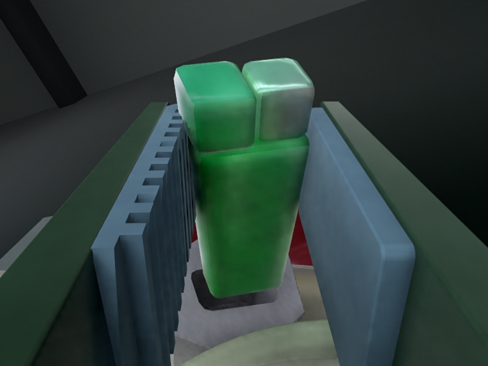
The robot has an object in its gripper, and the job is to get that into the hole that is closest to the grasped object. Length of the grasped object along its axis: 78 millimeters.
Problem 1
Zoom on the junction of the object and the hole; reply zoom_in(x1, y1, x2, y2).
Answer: zoom_in(100, 80, 380, 360)
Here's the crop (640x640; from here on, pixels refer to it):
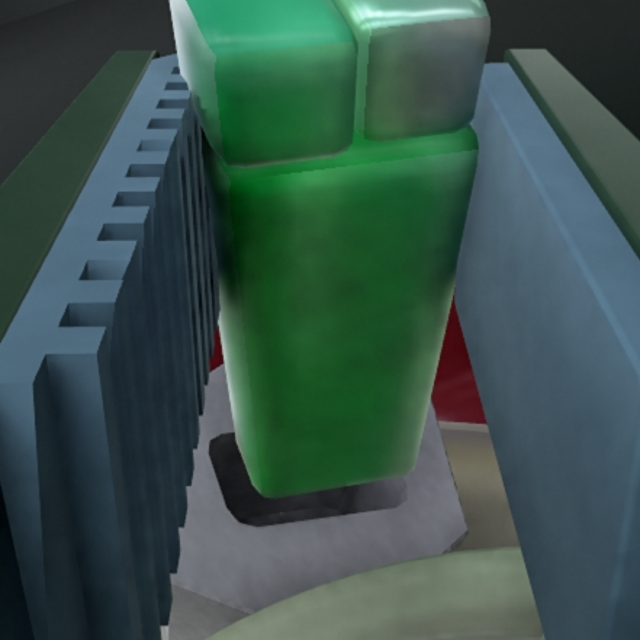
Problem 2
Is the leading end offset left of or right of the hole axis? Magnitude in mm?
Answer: 1.6 mm right
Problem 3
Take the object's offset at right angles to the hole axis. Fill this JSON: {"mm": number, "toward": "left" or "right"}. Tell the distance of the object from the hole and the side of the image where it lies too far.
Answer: {"mm": 1.6, "toward": "right"}
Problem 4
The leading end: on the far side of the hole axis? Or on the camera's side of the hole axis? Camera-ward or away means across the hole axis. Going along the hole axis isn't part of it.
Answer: far side
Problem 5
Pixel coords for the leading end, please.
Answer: (325, 457)
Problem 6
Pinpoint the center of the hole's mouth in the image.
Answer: (308, 470)
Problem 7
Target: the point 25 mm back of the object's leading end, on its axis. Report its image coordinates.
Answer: (331, 368)
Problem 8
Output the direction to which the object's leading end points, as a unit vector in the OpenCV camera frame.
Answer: [-0.03, 0.59, 0.81]
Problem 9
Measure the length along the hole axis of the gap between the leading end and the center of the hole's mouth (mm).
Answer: 3.2
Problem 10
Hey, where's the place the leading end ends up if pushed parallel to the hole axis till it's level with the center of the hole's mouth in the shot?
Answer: (321, 467)
